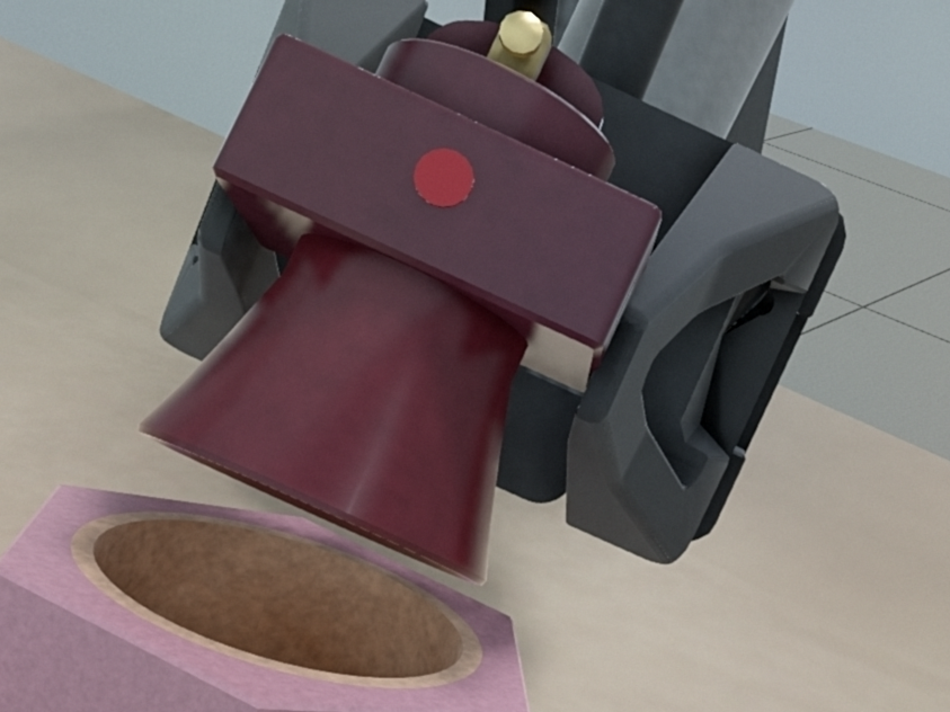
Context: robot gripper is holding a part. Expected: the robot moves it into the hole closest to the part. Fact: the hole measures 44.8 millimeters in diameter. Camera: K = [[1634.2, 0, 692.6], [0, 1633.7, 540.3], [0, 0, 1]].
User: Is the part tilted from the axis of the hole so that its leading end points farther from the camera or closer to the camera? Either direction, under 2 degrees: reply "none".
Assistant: closer
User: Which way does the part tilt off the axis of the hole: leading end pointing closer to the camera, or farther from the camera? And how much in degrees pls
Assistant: closer, 17 degrees
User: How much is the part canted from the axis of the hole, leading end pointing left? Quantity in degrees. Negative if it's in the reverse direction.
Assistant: 7
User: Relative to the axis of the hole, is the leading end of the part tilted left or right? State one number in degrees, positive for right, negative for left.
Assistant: -7
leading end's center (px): [313, 511]
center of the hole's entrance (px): [284, 594]
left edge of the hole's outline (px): [96, 538]
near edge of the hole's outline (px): [264, 657]
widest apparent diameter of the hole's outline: 383 px
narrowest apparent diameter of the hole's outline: 121 px
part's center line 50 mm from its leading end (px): [488, 139]
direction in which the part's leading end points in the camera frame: [-0.40, 0.91, -0.10]
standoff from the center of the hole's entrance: 11.0 mm
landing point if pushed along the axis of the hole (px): [286, 594]
